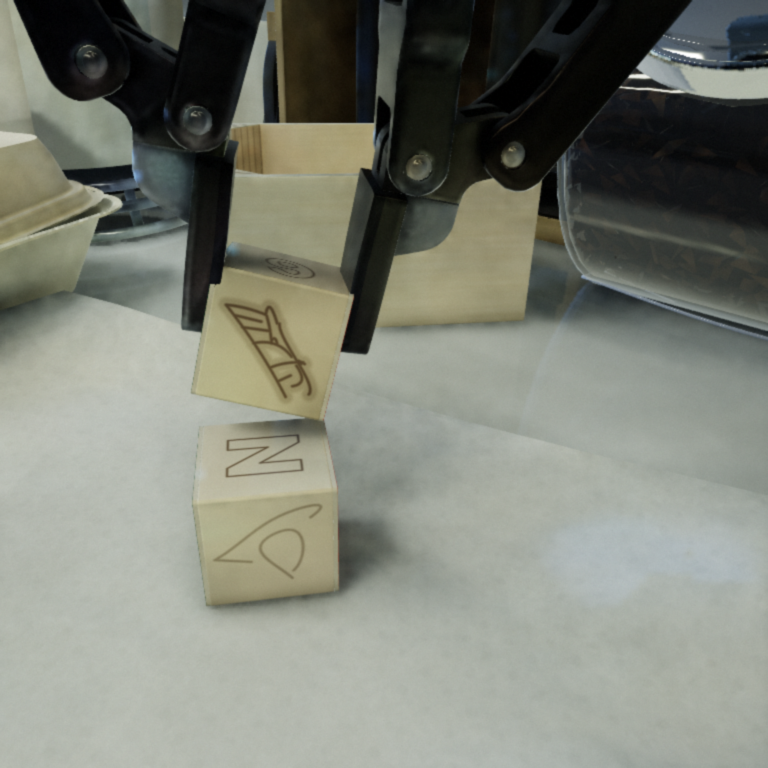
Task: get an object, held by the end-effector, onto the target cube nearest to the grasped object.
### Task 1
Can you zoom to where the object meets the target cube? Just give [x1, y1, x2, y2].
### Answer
[40, 230, 370, 560]
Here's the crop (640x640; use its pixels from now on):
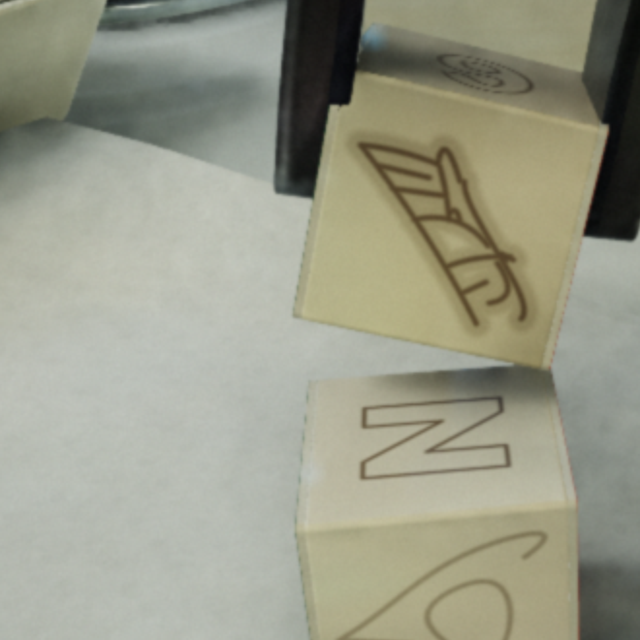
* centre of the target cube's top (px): (434, 435)
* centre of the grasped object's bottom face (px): (434, 301)
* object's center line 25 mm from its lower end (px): (475, 109)
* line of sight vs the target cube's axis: 55.7°
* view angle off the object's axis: 68.6°
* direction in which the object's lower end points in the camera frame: [-0.25, 0.91, 0.33]
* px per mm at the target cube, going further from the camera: 4.9
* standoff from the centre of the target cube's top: 7.5 mm
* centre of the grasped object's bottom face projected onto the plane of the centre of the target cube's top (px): (438, 352)
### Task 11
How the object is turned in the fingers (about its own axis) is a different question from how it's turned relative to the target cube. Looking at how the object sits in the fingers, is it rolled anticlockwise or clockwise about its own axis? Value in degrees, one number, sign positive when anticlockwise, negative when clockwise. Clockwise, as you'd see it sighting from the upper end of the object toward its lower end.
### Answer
-6.1
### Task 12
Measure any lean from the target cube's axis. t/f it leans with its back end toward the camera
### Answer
false
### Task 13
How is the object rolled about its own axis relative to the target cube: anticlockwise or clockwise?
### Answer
clockwise
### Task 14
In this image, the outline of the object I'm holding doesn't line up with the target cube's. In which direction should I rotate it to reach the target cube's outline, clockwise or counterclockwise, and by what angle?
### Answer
Counterclockwise, 7.6°.
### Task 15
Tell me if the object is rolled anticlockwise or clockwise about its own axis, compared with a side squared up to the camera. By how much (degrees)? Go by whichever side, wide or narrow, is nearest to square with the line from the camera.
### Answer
clockwise, 1.2°
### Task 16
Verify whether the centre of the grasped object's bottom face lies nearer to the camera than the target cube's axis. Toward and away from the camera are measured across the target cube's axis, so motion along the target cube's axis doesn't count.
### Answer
no
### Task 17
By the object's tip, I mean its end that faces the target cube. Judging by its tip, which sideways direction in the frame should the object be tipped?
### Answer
Right
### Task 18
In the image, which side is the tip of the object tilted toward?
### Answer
Left
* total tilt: 16.0°
